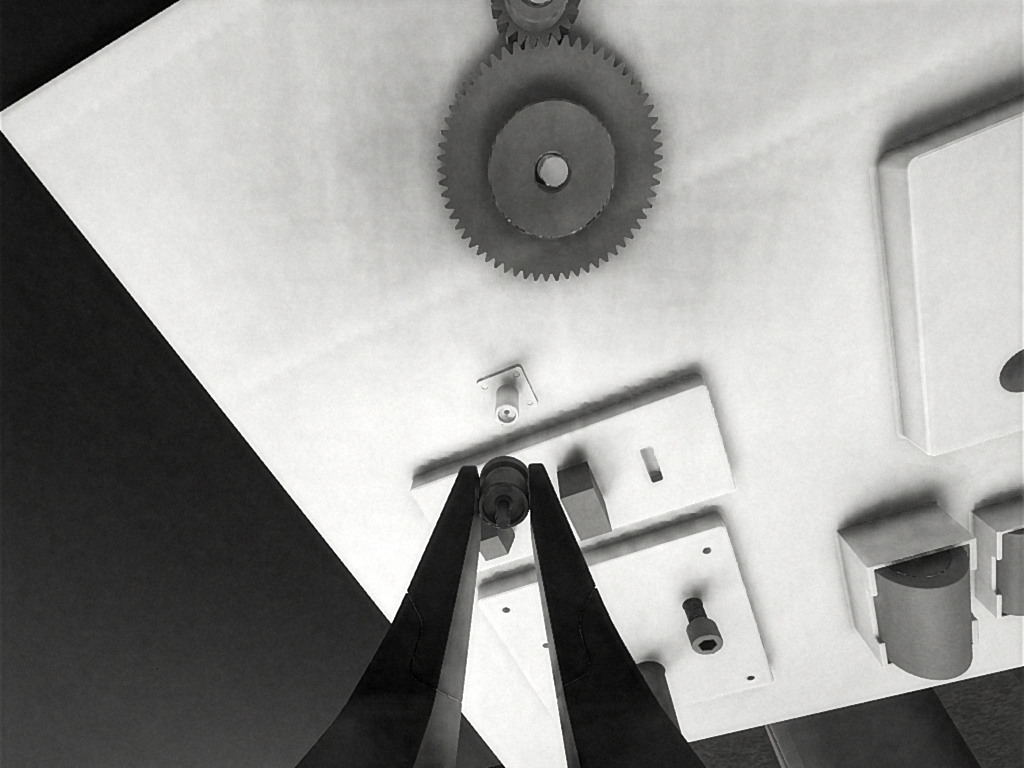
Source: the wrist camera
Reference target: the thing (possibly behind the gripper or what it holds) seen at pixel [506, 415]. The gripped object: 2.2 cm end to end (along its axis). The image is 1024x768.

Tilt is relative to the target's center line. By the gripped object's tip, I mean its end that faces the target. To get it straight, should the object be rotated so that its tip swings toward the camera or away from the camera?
Toward the camera
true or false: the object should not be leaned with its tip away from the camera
true
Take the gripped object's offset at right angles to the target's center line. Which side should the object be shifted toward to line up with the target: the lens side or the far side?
the lens side
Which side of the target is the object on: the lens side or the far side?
the far side
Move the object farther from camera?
No
